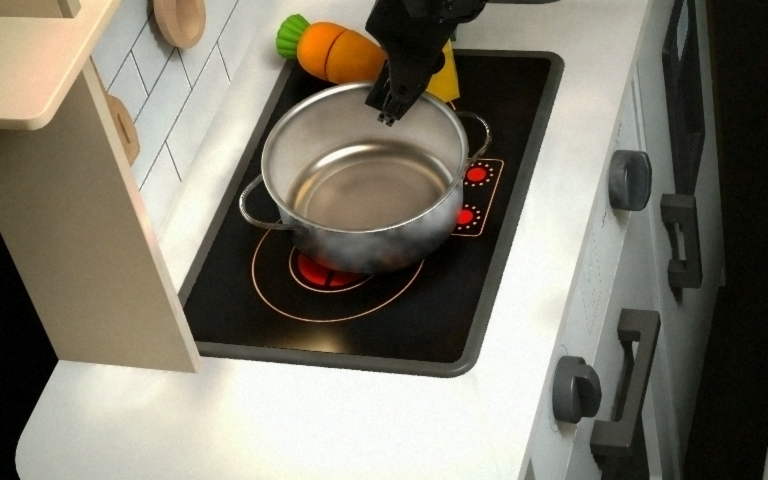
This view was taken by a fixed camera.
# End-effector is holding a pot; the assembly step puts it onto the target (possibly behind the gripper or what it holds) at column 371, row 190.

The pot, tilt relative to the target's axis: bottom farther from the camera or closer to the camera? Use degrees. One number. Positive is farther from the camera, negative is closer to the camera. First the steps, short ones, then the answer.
Bottom at (373, 211)
50 mm back along its center line: (364, 155)
If it were straight, that would be at (357, 151)
The difference has a component of 5.4 px closer to the camera
At about 1.12 px/mm, that's 5.4 / 1.12 = 4.8 mm
Its tail end leans asin(4.8 / 50) = 6° that way, so its bottom points farther from the camera
Answer: 6
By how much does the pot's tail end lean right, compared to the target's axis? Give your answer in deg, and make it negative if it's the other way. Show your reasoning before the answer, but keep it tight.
Bottom at (373, 211)
50 mm back along its center line: (364, 155)
If it were straight, that would be at (357, 151)
The difference has a component of 6.4 px right
At about 1.7 px/mm, that's 6.4 / 1.7 = 3.8 mm
Its tail end leans asin(3.8 / 50) = 4° that way, so its bottom points left
Answer: 4
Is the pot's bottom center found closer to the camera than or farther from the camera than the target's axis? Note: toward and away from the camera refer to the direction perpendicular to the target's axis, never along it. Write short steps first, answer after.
Bottom at (373, 211), target at (371, 190)
Gap along the axis ≈ 10.3 mm
Pushed straight on, it lands at (376, 223)
Its miss has a component of 32.8 px closer to the camera
Scale that way ≈ 1.1 px/mm
Offset = 32.8 / 1.1 = 29.8 mm
Answer: Closer
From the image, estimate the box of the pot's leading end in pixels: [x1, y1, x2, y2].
[293, 152, 453, 274]
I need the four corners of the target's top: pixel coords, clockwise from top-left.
(299, 50), (553, 57), (459, 364), (168, 338)
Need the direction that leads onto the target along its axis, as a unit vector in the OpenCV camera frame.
[0.19, 0.69, 0.70]
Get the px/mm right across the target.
1.6
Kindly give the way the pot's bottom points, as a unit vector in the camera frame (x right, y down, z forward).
[0.10, 0.64, 0.76]
